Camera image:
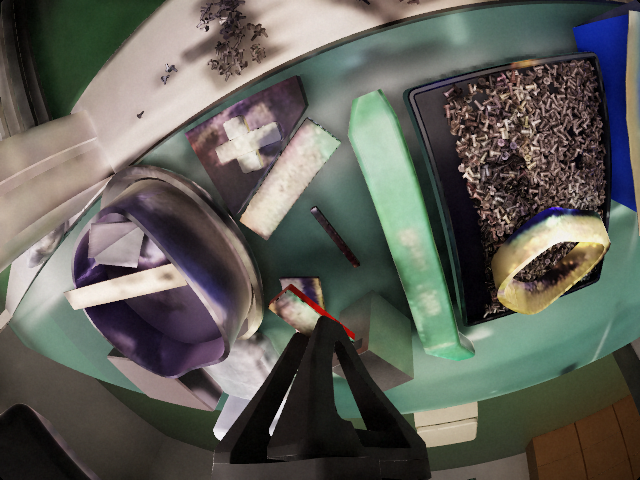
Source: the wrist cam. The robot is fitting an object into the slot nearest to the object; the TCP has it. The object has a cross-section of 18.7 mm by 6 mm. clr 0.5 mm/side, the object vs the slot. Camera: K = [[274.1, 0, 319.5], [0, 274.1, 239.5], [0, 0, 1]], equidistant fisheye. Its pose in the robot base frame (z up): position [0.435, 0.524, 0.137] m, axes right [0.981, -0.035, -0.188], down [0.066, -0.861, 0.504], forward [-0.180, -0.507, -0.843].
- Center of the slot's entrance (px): (349, 349)
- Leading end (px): (343, 344)
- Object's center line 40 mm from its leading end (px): (289, 303)
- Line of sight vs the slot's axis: 59.3°
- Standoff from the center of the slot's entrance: 4.1 mm
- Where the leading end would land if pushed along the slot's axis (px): (348, 348)
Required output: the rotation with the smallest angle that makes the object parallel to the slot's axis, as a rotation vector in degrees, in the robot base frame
[1, 1, 2]
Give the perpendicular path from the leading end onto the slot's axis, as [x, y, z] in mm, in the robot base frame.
[0.8, 0.9, 1.3]
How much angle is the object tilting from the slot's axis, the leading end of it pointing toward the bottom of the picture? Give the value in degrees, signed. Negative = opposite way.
+2.1
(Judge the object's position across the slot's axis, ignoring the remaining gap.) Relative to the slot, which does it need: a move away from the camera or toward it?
toward
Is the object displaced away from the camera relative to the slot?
Yes
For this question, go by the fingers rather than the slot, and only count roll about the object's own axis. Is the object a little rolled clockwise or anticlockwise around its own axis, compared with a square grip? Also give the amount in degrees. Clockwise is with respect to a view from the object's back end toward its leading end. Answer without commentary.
Anticlockwise, 0.1°
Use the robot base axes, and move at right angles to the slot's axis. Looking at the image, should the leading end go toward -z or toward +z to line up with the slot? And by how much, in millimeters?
+z, 1.3 mm
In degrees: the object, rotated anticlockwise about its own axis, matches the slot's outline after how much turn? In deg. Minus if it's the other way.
-3.5
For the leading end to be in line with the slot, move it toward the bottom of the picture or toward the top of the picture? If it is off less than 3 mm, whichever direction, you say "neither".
neither
